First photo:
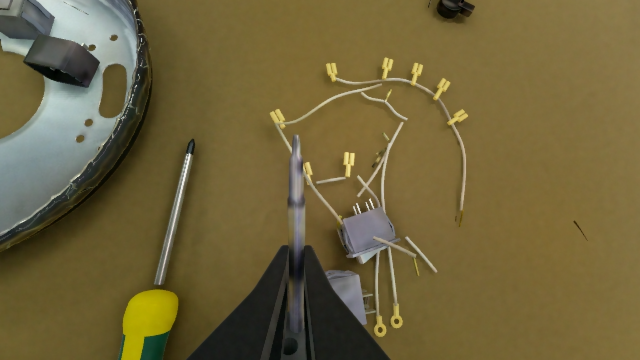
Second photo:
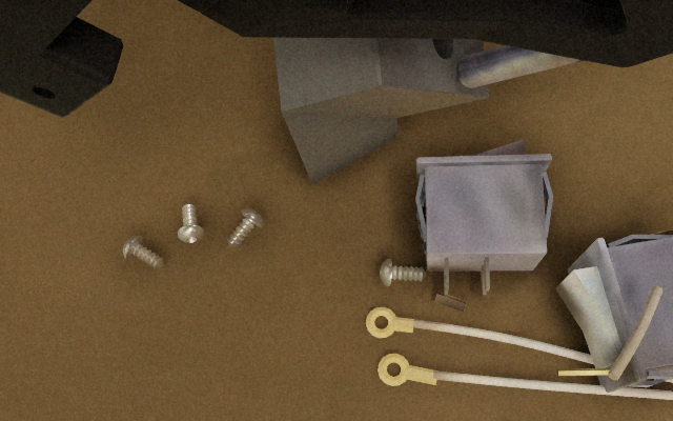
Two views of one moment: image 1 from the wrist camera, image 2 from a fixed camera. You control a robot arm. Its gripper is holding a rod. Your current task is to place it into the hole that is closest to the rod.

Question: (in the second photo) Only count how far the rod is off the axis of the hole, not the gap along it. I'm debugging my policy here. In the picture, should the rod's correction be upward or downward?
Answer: Upward

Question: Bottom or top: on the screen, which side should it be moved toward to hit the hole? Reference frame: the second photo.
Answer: top

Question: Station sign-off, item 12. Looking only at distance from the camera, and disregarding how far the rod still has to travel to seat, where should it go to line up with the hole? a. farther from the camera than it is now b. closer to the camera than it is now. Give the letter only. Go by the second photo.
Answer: b

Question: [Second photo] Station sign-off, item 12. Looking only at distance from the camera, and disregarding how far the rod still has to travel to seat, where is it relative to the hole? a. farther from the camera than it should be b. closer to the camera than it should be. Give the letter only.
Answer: a

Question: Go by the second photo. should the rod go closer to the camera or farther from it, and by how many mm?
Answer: closer to the camera, 4.9 mm
